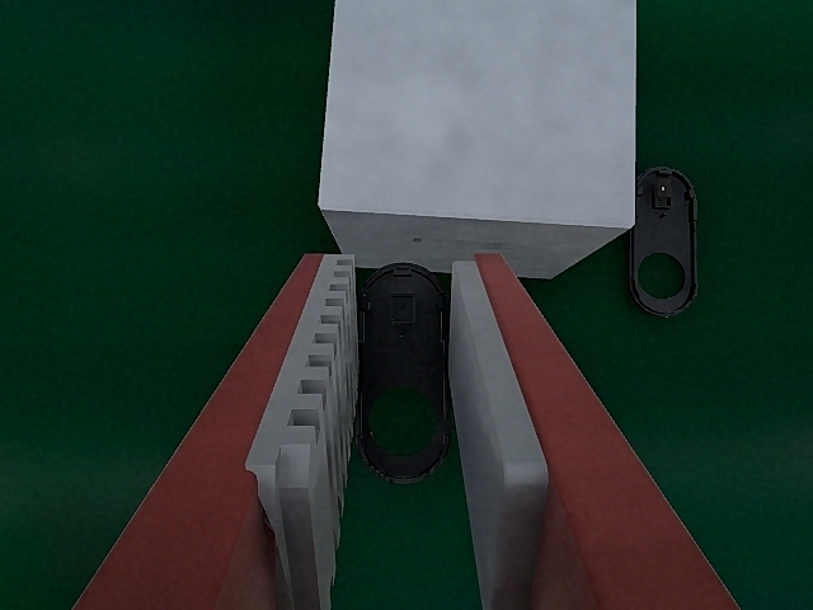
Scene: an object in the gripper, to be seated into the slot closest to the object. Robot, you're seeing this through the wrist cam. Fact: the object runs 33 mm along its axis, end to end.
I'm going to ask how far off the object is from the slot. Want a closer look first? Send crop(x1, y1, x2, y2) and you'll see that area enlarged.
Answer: crop(160, 170, 600, 610)
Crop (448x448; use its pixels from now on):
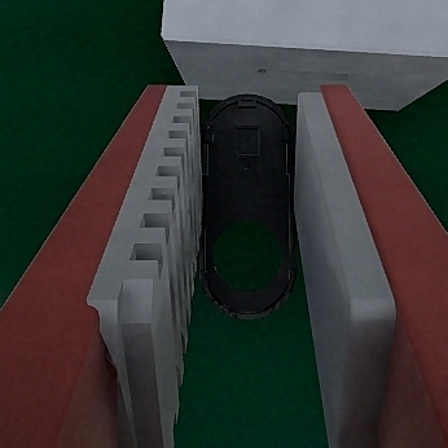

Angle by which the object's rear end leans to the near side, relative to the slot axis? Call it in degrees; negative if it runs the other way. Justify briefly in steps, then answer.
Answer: Leading end at (247,93)
30 mm back along its center line: (247,300)
If it were straight, that would be at (234,300)
The difference has a component of 1.0 px to the far side
At about 1.24 px/mm, that's 1.0 / 1.24 = 0.8 mm
Its rear end leans asin(0.8 / 30) = 2° that way, so its leading end points to the near side
Final answer: -2

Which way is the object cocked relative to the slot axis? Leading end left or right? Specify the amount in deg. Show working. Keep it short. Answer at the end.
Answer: Leading end at (247,93)
30 mm back along its center line: (247,300)
If it were straight, that would be at (234,300)
The difference has a component of 13.1 px right
At about 7.01 px/mm, that's 13.1 / 7.01 = 1.9 mm
Its rear end leans asin(1.9 / 30) = 4° that way, so its leading end points left
Final answer: 4 deg left

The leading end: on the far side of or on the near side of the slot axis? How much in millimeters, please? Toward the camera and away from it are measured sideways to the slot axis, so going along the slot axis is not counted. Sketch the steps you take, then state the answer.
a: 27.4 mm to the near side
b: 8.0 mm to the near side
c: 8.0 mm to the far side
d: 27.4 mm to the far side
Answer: Leading end at (247,93), slot at (302,75)
Gap along the axis ≈ 5.2 mm
Pushed straight in, it lands at (249,59)
Its miss has a component of 13.1 px to the near side
Scale that way ≈ 1.63 px/mm
Offset = 13.1 / 1.63 = 8.0 mm
Final answer: b
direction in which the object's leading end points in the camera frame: [0.00, -0.99, 0.10]
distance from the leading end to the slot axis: 11.7 mm
